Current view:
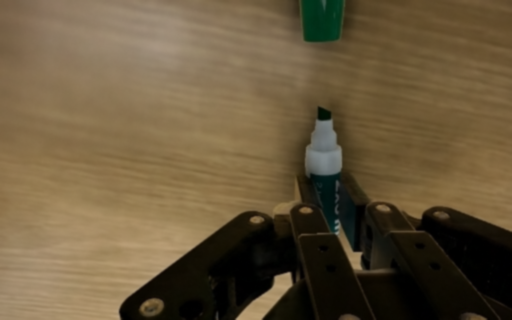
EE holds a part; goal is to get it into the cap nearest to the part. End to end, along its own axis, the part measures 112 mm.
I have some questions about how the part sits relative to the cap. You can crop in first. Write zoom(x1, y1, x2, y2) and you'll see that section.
zoom(260, 0, 430, 170)
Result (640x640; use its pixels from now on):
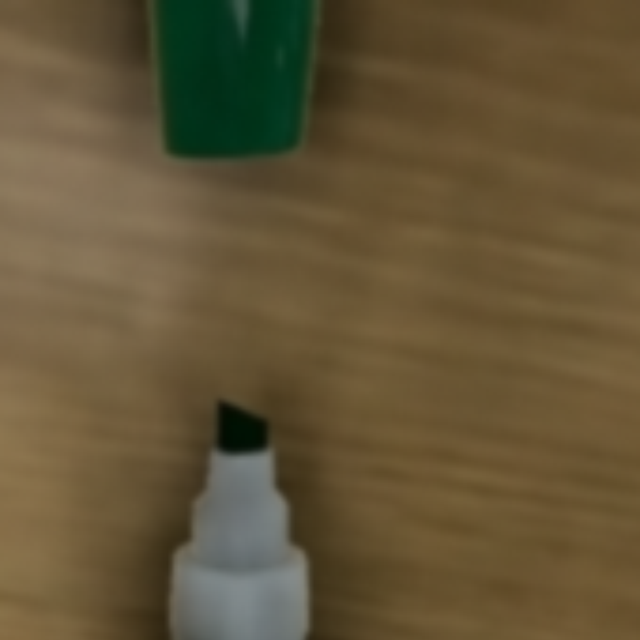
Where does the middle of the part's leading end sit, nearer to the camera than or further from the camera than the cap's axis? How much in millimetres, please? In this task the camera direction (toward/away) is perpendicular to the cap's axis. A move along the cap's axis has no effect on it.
Hard to tell from this view: probably between 6.0 mm nearer and 11.0 mm further. I'd look again from closer, or from another side.
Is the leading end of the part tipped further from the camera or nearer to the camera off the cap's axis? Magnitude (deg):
Further, 6°
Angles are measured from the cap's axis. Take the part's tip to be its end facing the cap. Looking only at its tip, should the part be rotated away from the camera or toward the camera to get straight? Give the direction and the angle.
Toward the camera, 6°
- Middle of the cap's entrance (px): x=232, y=150
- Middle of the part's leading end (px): x=234, y=400
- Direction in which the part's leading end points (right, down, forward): [-0.05, -0.94, -0.33]
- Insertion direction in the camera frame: [-0.07, -0.91, -0.42]
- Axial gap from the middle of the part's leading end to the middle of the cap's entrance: 27.9 mm
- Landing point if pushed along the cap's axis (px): x=238, y=152
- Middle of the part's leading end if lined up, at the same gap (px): x=229, y=394
